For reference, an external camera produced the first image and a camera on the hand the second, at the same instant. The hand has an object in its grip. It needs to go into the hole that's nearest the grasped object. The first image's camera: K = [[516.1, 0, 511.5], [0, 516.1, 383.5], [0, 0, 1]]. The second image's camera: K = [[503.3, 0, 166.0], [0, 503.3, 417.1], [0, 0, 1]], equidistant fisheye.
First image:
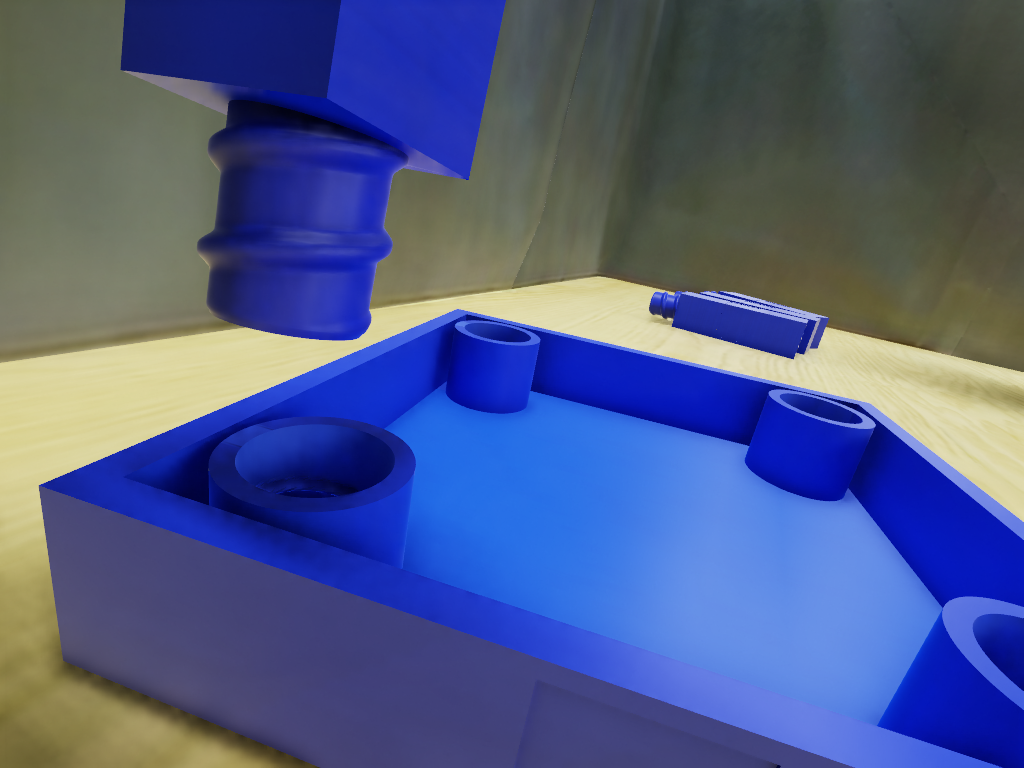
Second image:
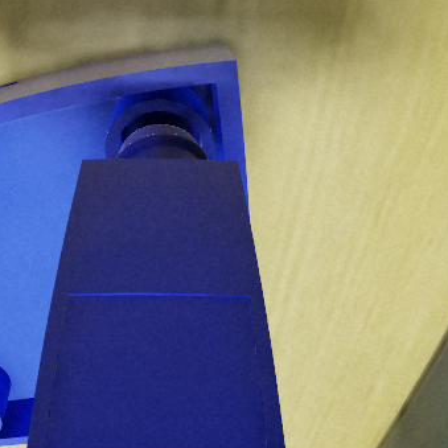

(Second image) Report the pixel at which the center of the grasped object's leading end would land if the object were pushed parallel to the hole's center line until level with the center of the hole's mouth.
(160, 127)
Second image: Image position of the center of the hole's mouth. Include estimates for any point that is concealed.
(159, 149)
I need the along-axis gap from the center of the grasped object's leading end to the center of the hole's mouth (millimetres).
24 mm
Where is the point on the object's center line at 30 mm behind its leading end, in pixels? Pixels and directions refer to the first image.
(325, 91)
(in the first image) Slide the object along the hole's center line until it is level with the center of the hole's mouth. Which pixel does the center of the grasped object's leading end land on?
(285, 472)
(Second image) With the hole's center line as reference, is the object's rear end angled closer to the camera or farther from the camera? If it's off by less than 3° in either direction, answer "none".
Farther
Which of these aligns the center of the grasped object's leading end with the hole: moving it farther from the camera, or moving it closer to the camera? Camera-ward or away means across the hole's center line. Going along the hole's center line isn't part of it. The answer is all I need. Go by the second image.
Farther
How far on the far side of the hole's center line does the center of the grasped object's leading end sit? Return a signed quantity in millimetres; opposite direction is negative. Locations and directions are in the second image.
-7
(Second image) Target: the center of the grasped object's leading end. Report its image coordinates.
(159, 158)
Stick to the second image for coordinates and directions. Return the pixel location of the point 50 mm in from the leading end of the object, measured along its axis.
(157, 305)
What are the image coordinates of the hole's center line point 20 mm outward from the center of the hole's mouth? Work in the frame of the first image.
(326, 340)
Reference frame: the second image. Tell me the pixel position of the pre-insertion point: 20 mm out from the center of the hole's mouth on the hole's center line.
(159, 177)
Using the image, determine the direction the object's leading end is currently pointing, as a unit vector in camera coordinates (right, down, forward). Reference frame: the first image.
[-0.23, 0.95, 0.20]
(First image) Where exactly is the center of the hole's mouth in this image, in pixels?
(319, 456)
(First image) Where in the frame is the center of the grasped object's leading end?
(291, 322)
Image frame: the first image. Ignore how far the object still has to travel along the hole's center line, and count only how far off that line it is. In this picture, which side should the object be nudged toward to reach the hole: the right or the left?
It should be nudged toward the right.
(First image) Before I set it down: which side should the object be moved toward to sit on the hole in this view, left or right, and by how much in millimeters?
Right, 5 millimeters
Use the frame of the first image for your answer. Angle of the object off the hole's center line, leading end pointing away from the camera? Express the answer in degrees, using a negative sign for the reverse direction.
-5
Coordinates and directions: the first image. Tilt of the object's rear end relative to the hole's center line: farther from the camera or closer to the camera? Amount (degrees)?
Farther, 5°
